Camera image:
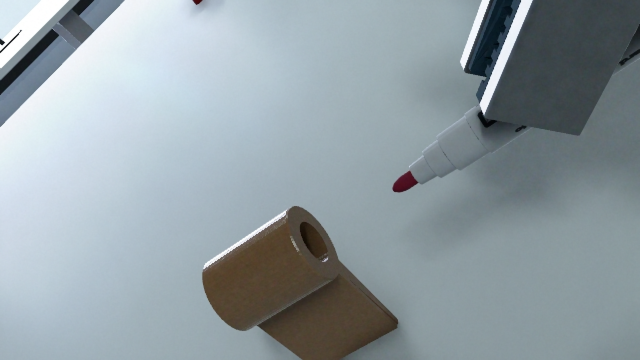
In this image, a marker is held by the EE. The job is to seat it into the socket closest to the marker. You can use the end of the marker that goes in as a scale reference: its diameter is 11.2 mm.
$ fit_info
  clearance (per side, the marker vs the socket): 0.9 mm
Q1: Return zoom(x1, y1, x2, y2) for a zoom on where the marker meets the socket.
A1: zoom(240, 50, 530, 340)
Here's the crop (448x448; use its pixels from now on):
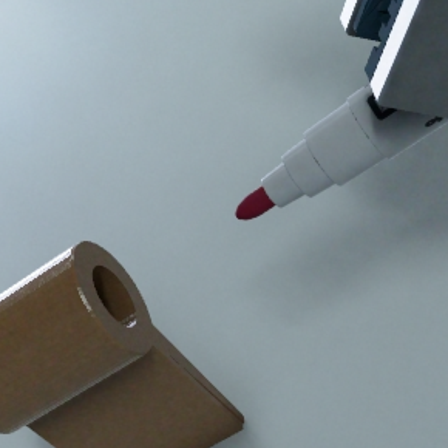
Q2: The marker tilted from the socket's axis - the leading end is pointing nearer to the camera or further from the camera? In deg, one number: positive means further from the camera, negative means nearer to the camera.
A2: 1
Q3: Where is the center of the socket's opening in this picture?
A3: (114, 296)
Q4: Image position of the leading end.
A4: (236, 216)
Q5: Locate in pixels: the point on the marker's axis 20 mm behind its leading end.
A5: (333, 152)
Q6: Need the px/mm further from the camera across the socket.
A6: 2.1
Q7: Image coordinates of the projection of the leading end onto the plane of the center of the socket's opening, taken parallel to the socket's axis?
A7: (110, 296)
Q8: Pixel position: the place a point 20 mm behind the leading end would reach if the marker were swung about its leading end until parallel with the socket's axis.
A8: (335, 154)
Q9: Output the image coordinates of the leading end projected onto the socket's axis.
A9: (240, 217)
